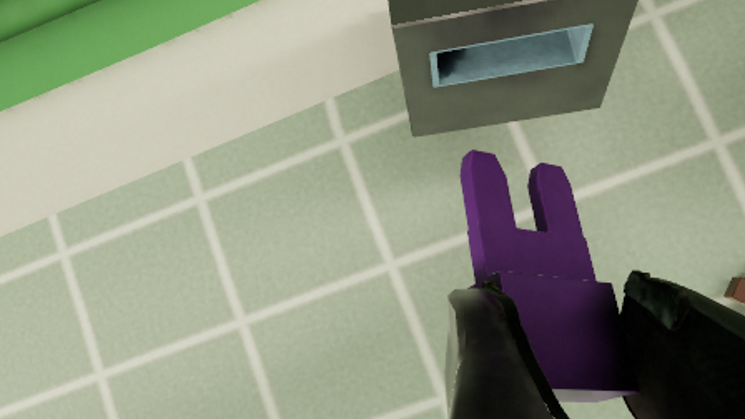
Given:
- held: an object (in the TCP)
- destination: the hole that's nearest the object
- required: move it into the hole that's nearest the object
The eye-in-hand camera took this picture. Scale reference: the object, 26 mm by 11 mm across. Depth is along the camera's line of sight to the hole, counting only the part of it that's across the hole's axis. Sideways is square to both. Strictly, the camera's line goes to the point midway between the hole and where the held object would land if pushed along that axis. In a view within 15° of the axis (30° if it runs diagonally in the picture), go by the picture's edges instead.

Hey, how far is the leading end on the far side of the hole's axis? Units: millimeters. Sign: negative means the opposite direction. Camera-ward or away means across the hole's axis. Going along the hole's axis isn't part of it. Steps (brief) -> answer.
Leading end at (512, 160), hole at (508, 57)
Gap along the axis ≈ 13.1 mm
Pushed straight in, it lands at (501, 105)
Its miss has a component of 44.9 px further from the camera
Scale that way ≈ 2.45 px/mm
Offset = 44.9 / 2.45 = 18.3 mm
Answer: 18.3

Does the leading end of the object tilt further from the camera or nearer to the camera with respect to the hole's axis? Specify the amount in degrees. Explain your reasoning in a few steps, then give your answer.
If it were straight, the object would be seen about 67° from end-on
It's seen about 63° from end-on
Its back end leans 67 - 63 = 4° nearer to the camera, so its leading end points further from the camera
Answer: 4° further

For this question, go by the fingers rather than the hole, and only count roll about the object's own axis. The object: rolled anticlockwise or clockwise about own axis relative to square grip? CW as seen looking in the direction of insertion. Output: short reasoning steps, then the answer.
Across its leading end, its midline runs from (463, 151) to (558, 168)
Square in the fingers, that would run from (455, 162) to (569, 158)
So it's rolled about 21° clockwise
Answer: clockwise

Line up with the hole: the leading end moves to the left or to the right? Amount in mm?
3.3 mm right

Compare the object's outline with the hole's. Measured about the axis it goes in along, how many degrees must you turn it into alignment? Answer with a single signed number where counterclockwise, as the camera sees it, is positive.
+35 degrees

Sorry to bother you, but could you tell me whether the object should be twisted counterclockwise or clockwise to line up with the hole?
Counterclockwise

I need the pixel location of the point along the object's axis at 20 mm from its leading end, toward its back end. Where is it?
(531, 250)

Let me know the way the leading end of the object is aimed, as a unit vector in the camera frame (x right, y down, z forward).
[-0.04, -0.88, 0.46]

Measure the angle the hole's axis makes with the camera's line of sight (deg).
58

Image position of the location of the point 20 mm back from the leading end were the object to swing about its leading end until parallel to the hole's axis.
(532, 252)

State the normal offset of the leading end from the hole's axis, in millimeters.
18.6
